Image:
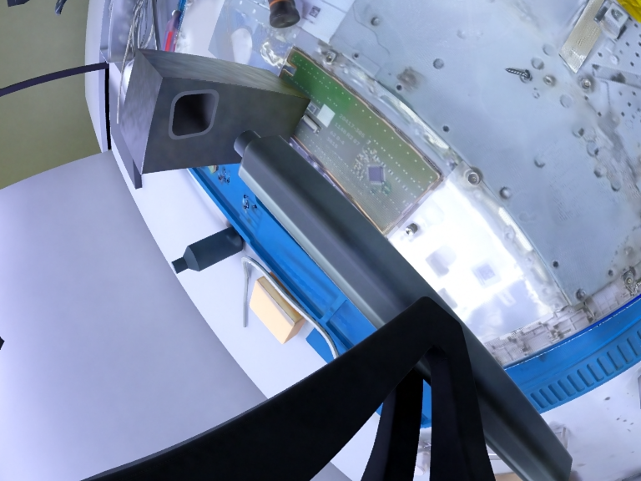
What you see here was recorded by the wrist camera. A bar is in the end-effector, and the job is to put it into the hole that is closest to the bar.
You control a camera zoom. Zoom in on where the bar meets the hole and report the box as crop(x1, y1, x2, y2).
crop(130, 0, 400, 270)
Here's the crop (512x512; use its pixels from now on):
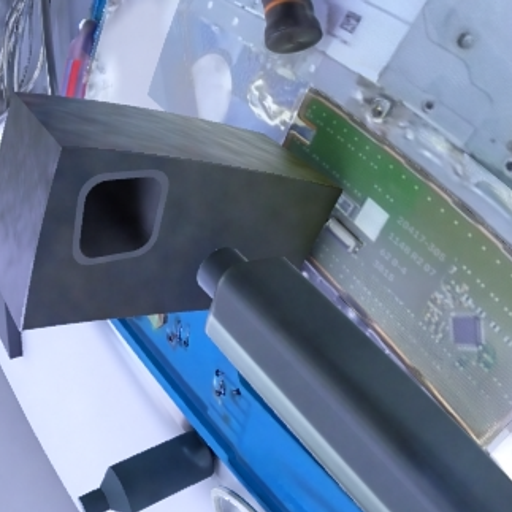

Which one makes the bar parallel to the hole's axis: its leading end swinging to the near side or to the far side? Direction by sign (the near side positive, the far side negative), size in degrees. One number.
-2

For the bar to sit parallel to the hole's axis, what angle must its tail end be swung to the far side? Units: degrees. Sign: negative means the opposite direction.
-2

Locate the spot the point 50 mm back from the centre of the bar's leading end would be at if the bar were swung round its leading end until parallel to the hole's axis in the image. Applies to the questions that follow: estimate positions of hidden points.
[396, 452]

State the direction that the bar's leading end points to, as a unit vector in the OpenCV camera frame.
[-0.66, -0.71, 0.24]

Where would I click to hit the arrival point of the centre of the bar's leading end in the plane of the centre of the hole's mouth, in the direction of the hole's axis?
[157, 205]

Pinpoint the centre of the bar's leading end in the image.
[217, 267]

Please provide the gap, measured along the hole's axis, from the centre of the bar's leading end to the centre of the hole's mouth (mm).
26.3 mm

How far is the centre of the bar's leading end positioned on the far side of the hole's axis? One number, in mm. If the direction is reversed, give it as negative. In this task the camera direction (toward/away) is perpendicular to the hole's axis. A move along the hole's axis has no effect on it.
4.8

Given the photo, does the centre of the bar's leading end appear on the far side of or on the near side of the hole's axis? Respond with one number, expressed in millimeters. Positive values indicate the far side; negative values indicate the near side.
4.8

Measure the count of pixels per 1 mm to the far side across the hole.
3.5

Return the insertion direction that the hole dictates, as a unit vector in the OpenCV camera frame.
[-0.65, -0.71, 0.27]

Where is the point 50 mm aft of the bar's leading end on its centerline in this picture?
[398, 454]

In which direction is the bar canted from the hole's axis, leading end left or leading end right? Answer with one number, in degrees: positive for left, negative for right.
0

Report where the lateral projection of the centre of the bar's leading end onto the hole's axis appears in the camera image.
[176, 282]

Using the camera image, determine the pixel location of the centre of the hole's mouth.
[120, 217]
